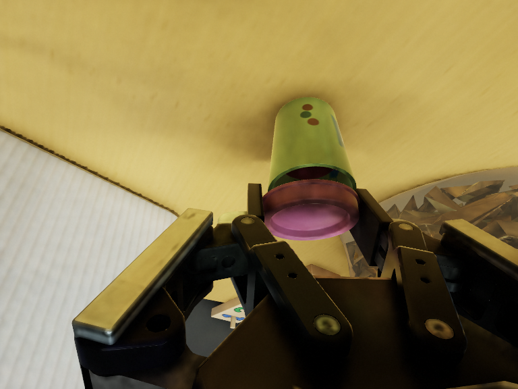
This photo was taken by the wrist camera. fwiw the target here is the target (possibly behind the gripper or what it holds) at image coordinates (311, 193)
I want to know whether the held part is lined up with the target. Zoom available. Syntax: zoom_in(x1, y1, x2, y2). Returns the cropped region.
zoom_in(190, 80, 400, 290)
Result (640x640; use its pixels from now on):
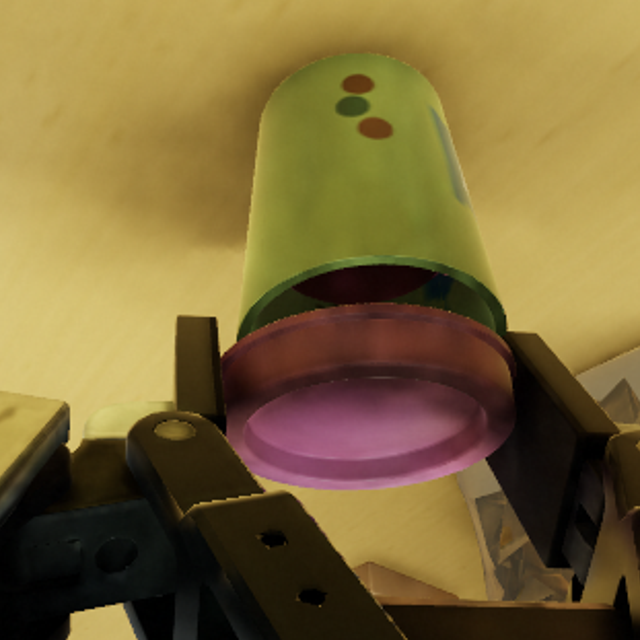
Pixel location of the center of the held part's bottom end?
(359, 383)
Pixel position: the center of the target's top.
(369, 346)
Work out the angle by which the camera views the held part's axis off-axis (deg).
62
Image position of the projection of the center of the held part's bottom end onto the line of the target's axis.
(373, 383)
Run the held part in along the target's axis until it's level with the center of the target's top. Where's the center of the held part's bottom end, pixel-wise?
(356, 346)
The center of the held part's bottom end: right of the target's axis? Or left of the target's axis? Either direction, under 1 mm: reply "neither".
Left
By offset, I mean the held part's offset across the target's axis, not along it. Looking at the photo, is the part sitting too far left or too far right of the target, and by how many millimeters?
Too far left, 2.2 mm
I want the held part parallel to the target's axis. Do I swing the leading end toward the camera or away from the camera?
Away
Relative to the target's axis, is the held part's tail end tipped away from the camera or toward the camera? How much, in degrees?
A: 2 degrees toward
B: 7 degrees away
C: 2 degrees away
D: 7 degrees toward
B
